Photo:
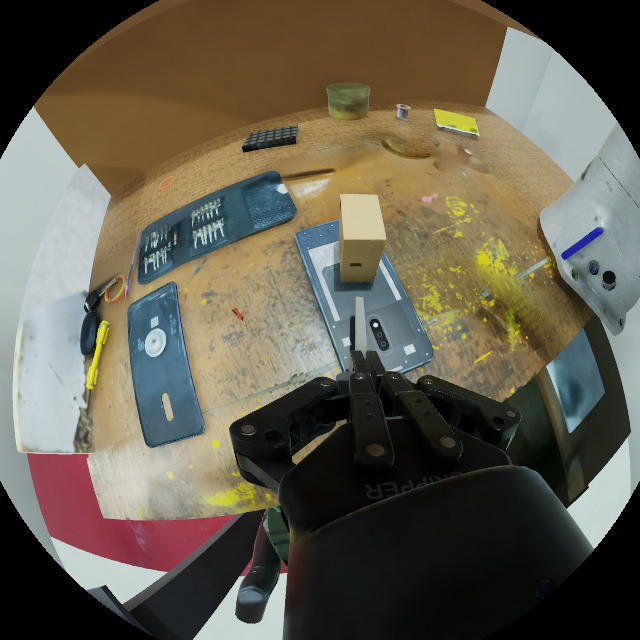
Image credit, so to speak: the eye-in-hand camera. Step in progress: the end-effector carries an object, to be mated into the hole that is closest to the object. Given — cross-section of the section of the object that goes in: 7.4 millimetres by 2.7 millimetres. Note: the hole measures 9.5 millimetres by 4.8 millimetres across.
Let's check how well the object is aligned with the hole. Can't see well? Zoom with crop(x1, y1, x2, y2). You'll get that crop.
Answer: crop(310, 220, 420, 330)
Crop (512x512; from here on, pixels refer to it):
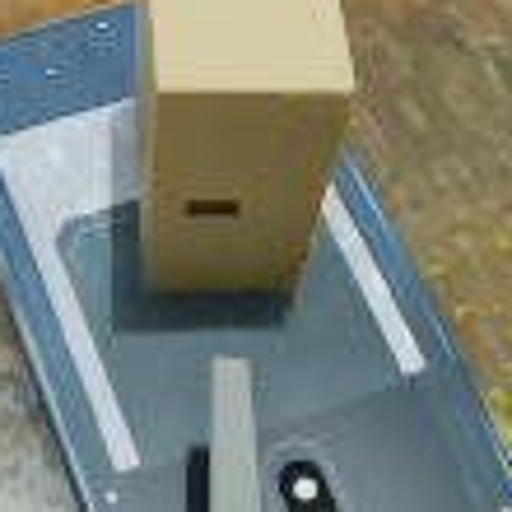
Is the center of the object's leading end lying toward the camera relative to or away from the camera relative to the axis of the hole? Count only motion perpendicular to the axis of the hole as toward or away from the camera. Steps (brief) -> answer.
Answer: Leading end at [229, 359], hole at [213, 208]
Gap along the axis ≈ 28.0 mm
Pushed straight in, it lands at [217, 215]
Its miss has a component of 7.1 px away from the camera
Scale that way ≈ 3.1 px/mm
Offset = 7.1 / 3.1 = 2.3 mm
So: Away
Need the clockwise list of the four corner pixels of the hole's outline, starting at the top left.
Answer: [186, 201], [241, 201], [238, 216], [185, 216]
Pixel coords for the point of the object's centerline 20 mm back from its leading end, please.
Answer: [234, 476]
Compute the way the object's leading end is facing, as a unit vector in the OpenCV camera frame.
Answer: [0.02, -0.95, 0.31]
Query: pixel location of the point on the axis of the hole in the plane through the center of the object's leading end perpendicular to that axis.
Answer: [225, 354]
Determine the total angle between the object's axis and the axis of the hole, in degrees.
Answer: 3°
